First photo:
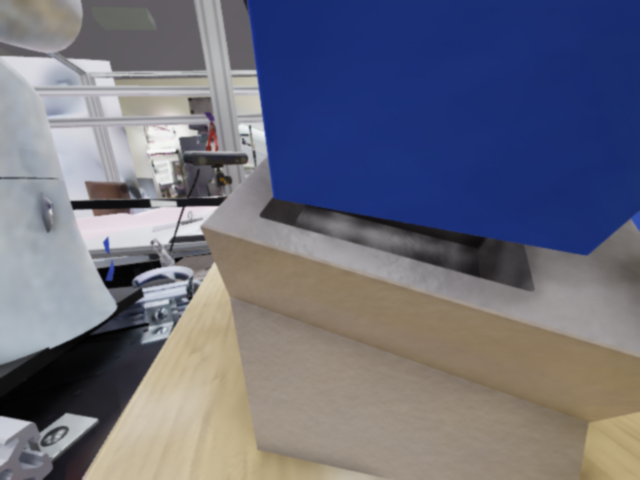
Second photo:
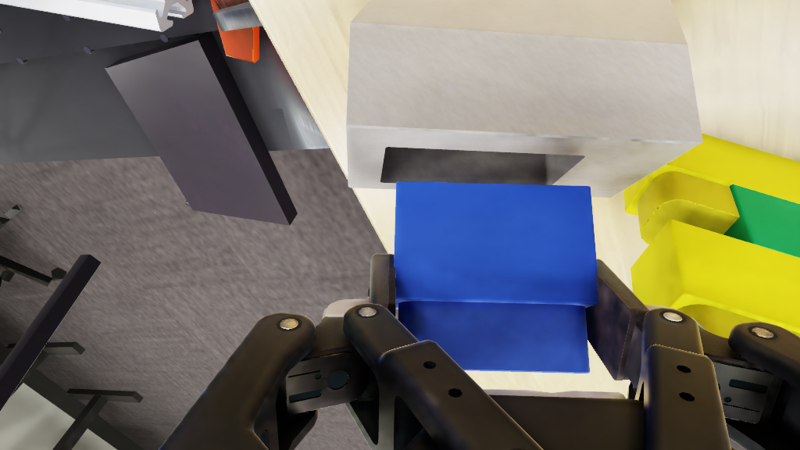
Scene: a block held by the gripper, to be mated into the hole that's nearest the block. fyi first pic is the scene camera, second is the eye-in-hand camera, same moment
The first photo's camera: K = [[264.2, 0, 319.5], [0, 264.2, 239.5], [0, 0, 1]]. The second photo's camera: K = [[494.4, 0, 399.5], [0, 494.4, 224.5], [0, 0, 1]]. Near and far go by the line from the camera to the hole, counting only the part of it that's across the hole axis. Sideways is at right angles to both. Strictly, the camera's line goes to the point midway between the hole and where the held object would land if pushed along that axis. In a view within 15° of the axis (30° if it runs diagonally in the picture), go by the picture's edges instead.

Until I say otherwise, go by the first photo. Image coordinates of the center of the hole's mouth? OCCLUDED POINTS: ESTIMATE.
x=392, y=207
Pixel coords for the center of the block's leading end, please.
x=416, y=183
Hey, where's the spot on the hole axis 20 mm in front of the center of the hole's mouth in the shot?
x=413, y=138
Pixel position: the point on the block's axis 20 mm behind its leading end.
x=446, y=94
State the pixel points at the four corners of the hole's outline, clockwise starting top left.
x=305, y=154, x=513, y=199, x=535, y=293, x=257, y=216
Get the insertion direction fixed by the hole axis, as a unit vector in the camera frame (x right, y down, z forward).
[-0.03, 0.68, 0.74]
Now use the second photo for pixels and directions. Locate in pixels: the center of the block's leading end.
x=485, y=198
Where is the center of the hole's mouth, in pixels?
x=475, y=170
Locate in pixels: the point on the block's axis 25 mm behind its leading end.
x=487, y=268
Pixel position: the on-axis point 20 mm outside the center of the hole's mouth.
x=476, y=224
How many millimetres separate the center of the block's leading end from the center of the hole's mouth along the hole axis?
10 mm
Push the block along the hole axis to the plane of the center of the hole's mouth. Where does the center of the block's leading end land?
x=484, y=172
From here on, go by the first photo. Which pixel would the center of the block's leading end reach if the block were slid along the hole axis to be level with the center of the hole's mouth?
x=405, y=213
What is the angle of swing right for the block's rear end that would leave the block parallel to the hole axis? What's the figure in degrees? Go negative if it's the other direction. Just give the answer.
1
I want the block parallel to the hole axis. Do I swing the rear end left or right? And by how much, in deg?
1° right
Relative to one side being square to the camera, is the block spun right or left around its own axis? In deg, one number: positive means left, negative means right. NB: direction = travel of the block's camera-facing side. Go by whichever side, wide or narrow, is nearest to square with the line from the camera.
-9
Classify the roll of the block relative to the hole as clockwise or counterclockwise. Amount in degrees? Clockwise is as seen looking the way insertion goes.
5° counterclockwise
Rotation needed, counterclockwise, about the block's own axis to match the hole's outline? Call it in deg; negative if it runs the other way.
-5
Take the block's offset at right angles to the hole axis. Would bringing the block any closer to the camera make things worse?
Yes
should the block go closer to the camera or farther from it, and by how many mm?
farther from the camera, 1 mm
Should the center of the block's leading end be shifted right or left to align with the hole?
left
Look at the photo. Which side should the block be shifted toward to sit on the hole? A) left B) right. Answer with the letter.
A
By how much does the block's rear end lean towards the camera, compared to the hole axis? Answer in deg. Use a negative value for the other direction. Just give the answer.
-1
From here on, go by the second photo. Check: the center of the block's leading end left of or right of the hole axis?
right
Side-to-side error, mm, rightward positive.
3 mm
